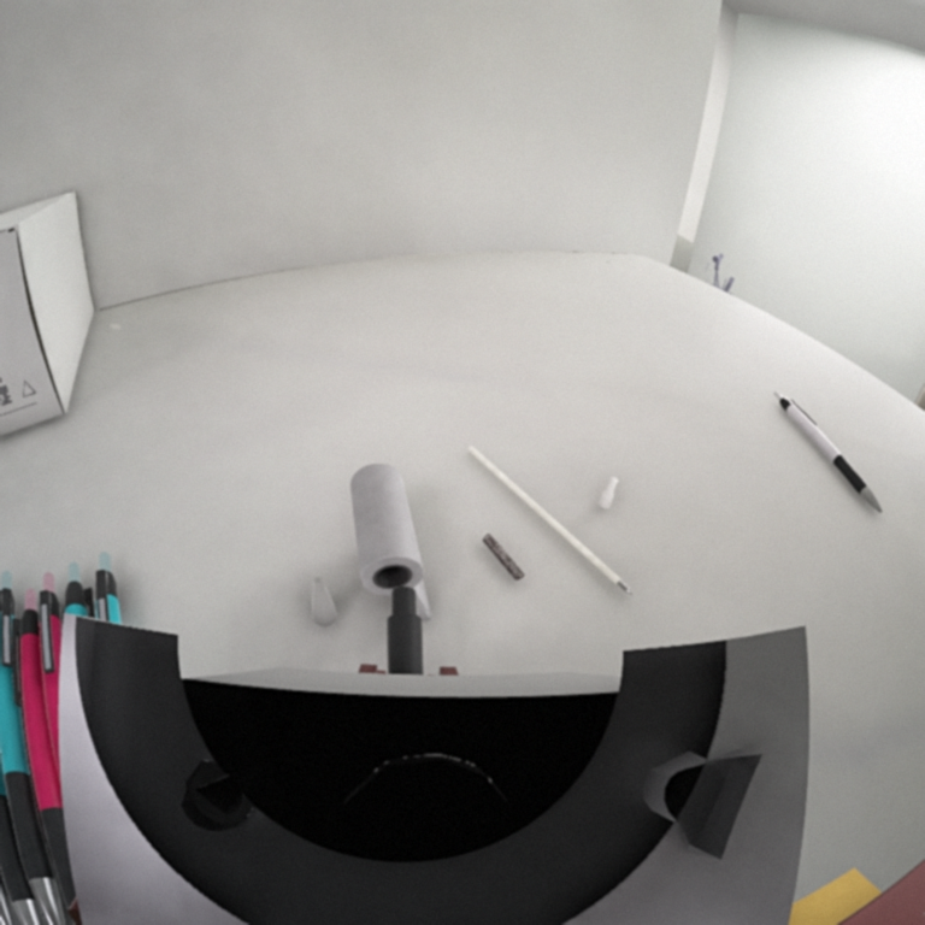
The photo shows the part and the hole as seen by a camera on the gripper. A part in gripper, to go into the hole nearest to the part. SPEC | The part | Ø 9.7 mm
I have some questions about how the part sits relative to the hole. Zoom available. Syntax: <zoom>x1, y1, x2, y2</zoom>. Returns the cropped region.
<zoom>310, 520, 500, 710</zoom>
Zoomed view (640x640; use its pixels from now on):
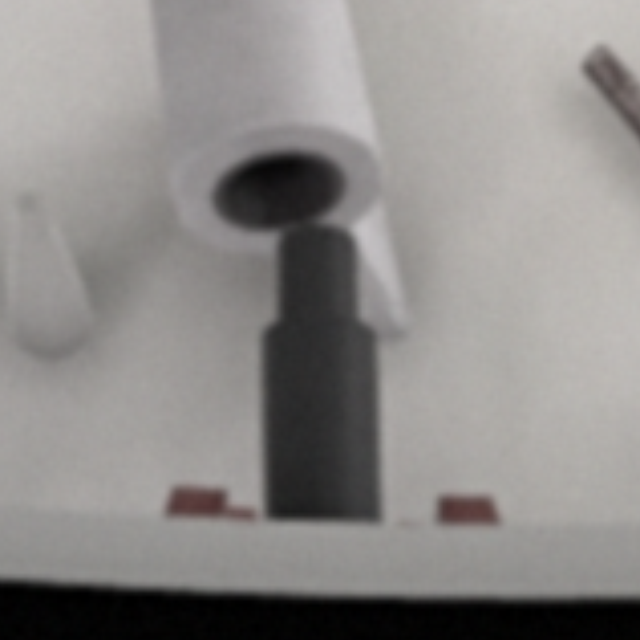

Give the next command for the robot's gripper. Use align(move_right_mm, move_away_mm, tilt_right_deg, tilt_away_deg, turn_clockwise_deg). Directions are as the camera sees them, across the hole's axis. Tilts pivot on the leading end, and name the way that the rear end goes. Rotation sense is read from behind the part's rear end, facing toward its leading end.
align(-2.3, 5.5, 9, -4, 0)

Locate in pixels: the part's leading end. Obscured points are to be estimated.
(317, 245)

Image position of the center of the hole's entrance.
(279, 192)

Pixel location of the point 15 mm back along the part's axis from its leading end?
(320, 409)

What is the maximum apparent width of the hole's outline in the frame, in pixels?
116

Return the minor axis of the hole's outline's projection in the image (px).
70

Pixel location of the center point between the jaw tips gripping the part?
(329, 634)

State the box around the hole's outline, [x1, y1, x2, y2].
[221, 155, 336, 227]

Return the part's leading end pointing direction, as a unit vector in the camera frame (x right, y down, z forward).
[-0.08, -0.69, 0.72]

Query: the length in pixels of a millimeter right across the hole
11.2

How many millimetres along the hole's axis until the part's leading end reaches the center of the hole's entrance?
10.3 mm

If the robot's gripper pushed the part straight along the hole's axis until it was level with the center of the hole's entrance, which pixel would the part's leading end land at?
(297, 150)

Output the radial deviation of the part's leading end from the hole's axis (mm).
6.0
